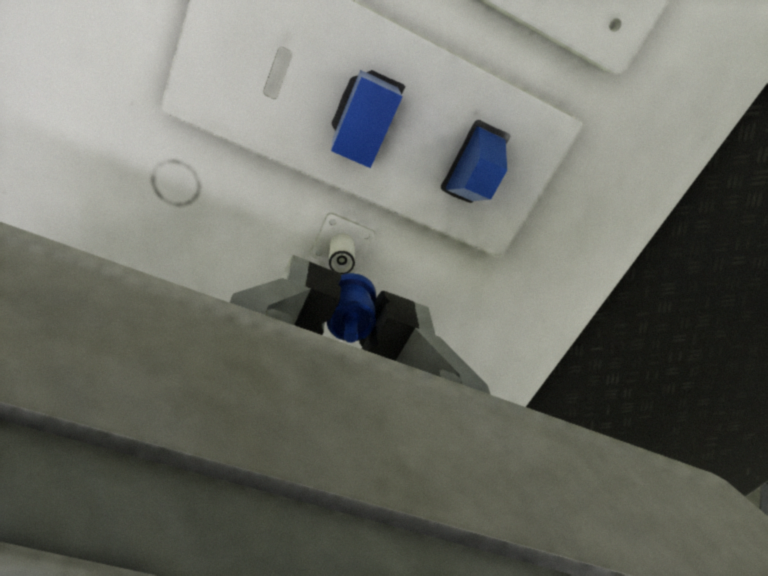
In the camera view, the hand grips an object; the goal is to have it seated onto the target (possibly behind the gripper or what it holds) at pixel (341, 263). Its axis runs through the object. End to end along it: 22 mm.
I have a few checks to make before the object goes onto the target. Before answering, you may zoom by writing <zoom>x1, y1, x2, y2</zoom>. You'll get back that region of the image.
<zoom>290, 220, 420, 350</zoom>
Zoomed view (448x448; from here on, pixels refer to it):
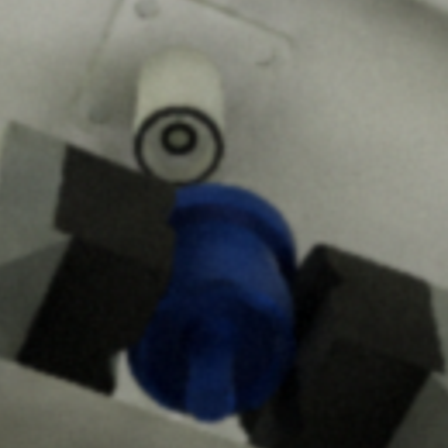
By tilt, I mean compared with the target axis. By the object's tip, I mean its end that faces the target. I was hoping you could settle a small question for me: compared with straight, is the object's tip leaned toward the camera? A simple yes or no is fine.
Yes
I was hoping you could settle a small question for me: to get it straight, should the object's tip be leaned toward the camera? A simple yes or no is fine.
No
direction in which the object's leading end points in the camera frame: [-0.04, -0.51, 0.86]
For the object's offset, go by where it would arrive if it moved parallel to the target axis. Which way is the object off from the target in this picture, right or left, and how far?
Right, 3.1 mm
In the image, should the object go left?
Yes
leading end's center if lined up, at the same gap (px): (176, 232)
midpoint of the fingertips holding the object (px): (208, 269)
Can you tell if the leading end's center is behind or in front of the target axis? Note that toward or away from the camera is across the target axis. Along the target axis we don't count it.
behind
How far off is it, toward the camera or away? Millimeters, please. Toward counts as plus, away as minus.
-2.2 mm
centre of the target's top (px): (178, 149)
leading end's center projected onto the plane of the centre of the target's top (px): (211, 170)
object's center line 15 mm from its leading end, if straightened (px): (212, 346)
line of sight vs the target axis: 25.6°
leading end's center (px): (212, 254)
